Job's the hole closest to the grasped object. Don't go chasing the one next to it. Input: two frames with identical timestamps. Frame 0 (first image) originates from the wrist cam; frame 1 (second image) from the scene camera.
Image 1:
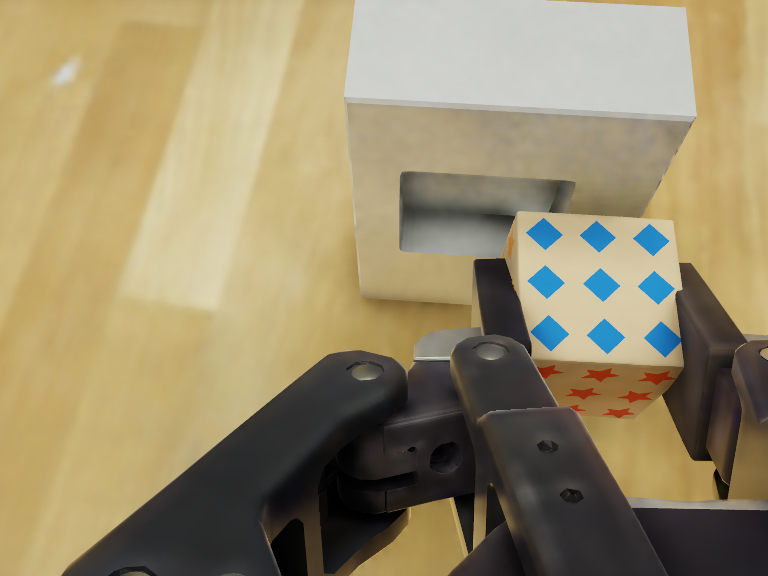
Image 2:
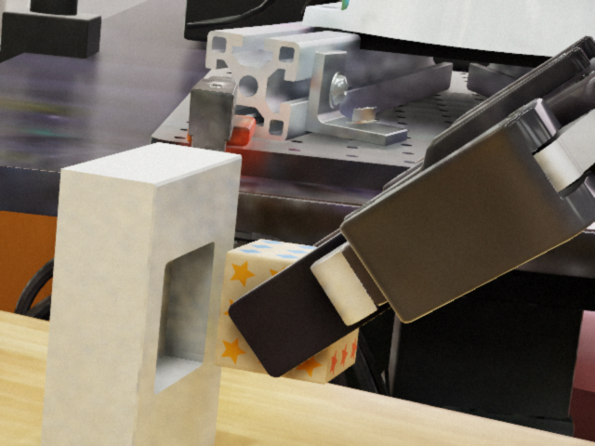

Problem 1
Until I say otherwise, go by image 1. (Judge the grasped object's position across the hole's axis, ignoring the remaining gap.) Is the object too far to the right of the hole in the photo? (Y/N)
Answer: Y

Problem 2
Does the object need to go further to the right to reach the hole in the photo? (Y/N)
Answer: N

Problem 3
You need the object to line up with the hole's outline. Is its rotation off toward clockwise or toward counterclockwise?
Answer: It's off toward clockwise.

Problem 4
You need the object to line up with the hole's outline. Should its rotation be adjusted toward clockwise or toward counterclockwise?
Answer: It should be adjusted toward counterclockwise.
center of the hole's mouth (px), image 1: [480, 219]
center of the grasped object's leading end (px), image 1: [576, 249]
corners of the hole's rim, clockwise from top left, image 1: [399, 170], [578, 180], [548, 261], [398, 251]
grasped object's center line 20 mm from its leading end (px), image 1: [579, 340]
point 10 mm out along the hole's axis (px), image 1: [478, 262]
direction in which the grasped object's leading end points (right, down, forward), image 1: [0.07, -0.90, 0.44]
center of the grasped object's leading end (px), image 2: [235, 300]
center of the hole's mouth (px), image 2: [185, 316]
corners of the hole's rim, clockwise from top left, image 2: [165, 263], [215, 240], [203, 363], [153, 396]
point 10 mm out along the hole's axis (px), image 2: [222, 322]
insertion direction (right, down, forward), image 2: [-0.95, -0.15, 0.28]
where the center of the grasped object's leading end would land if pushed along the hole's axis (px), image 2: [213, 296]
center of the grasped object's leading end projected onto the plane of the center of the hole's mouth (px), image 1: [575, 222]

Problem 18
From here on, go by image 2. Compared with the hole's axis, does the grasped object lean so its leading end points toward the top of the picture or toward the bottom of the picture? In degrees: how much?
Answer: 1° down
